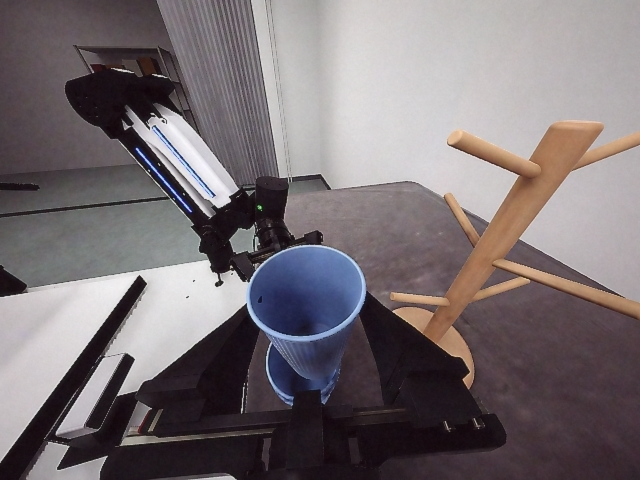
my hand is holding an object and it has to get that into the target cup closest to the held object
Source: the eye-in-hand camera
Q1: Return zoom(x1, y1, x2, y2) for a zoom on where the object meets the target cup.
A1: zoom(240, 250, 430, 440)
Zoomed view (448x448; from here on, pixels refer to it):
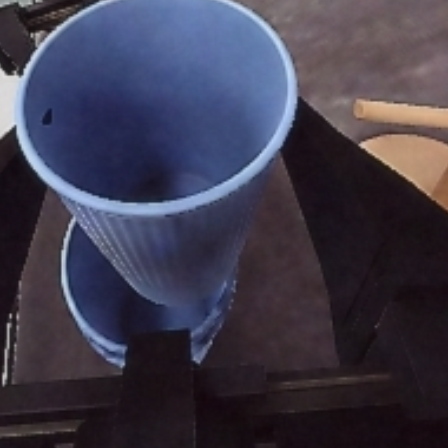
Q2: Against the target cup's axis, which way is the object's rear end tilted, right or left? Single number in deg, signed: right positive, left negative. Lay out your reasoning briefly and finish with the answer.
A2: Leading end at (178, 232)
50 mm back along its center line: (170, 172)
If it were straight, that would be at (172, 173)
The difference has a component of 2.1 px left
At about 2.66 px/mm, that's 2.1 / 2.66 = 0.8 mm
Its rear end leans asin(0.8 / 50) = 1° that way, so its leading end points right
So: -1
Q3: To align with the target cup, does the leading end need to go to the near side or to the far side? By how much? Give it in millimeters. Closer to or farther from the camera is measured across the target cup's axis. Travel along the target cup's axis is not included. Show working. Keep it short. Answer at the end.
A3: Leading end at (178, 232), target cup at (150, 242)
Gap along the axis ≈ 14.6 mm
Pushed straight in, it lands at (179, 246)
Its miss has a component of 9.7 px to the near side
Scale that way ≈ 2.31 px/mm
Offset = 9.7 / 2.31 = 4.2 mm
So: far side, 4.2 mm
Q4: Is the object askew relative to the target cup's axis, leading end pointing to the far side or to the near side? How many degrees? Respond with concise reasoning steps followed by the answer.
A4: If it were straight, the object would be seen about 23° from end-on
It's seen about 23° from end-on
Its rear end leans 23 - 23 = 0°
So: 0°
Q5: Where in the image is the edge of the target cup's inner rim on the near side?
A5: (162, 345)
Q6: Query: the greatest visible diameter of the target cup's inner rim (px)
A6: 185 px
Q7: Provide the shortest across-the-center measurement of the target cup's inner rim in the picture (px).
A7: 163 px
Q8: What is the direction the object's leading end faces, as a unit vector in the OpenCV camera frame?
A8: [0.05, 0.80, 0.60]
